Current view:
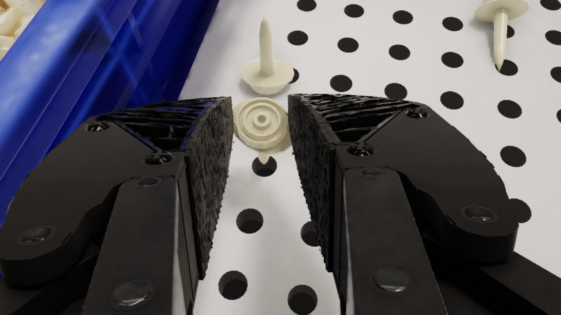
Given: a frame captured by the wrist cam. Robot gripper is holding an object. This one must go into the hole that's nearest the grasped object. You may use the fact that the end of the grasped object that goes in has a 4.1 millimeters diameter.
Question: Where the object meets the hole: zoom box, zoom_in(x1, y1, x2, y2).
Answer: zoom_in(210, 100, 310, 200)
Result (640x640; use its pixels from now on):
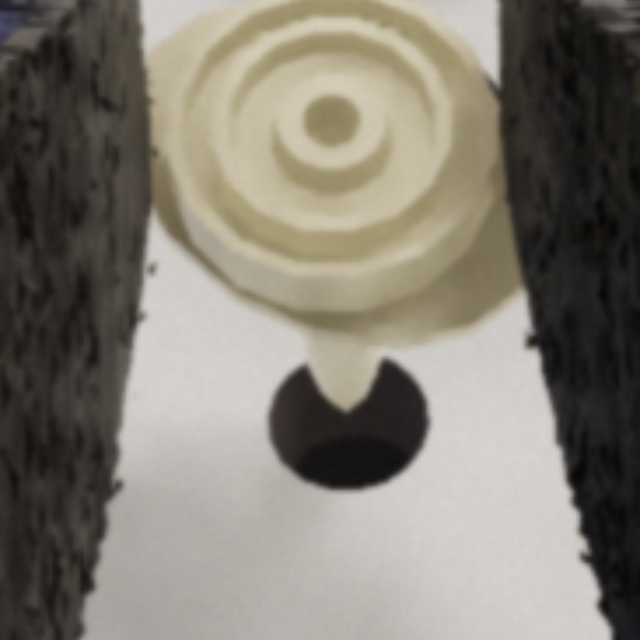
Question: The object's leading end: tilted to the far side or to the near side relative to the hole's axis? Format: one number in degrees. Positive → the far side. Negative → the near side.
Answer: 8
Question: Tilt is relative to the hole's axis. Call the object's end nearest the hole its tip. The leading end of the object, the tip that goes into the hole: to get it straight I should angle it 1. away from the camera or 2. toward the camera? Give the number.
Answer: 2
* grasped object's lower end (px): [347, 412]
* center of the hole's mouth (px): [348, 419]
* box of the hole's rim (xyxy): [268, 350, 428, 490]
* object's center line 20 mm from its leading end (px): [339, 277]
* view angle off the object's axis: 22 deg
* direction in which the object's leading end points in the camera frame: [-0.01, 0.40, 0.92]
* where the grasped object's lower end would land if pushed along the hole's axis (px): [347, 418]
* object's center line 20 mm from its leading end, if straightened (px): [332, 236]
